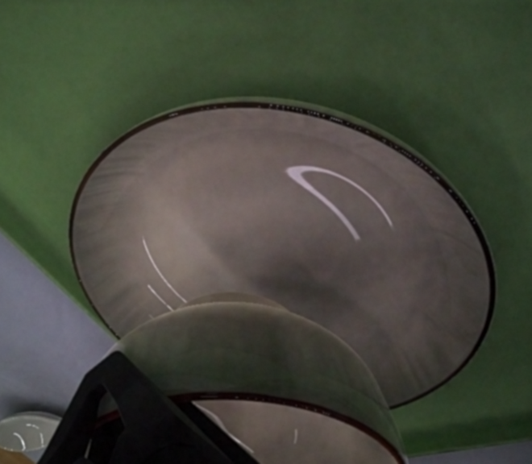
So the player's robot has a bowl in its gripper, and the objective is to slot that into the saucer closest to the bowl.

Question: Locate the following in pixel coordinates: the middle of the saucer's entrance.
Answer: (264, 295)
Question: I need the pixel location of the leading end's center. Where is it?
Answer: (234, 337)
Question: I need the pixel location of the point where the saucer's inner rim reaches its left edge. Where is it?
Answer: (71, 239)
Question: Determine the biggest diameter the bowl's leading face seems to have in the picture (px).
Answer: 138 px
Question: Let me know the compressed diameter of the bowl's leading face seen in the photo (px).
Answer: 88 px
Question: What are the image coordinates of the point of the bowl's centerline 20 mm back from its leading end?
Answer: (231, 377)
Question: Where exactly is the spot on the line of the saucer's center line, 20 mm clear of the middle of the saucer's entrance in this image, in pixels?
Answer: (255, 331)
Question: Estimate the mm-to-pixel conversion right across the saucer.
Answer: 2.4
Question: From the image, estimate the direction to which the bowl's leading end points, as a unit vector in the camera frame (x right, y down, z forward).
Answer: [0.06, -0.65, 0.76]
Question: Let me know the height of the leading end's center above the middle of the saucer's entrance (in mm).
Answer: 16.0 mm
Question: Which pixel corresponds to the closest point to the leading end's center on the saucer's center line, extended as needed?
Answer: (257, 323)
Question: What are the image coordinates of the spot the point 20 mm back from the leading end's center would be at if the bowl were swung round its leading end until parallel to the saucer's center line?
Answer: (222, 376)
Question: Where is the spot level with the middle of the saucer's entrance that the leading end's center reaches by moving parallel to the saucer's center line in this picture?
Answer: (242, 309)
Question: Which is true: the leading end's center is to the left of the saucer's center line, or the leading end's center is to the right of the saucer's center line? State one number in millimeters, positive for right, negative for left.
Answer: -7.7
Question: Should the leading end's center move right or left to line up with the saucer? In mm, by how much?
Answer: Right, 7.7 mm
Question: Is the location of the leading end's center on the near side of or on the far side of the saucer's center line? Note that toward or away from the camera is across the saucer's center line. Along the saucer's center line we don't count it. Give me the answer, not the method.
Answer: Far side
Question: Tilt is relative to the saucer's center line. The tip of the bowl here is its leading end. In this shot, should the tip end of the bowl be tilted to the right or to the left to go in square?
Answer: It should be tilted to the right.
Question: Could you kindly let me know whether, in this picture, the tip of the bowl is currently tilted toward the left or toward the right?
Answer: The tip is tilted toward the left.
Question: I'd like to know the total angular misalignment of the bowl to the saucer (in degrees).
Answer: 11 degrees
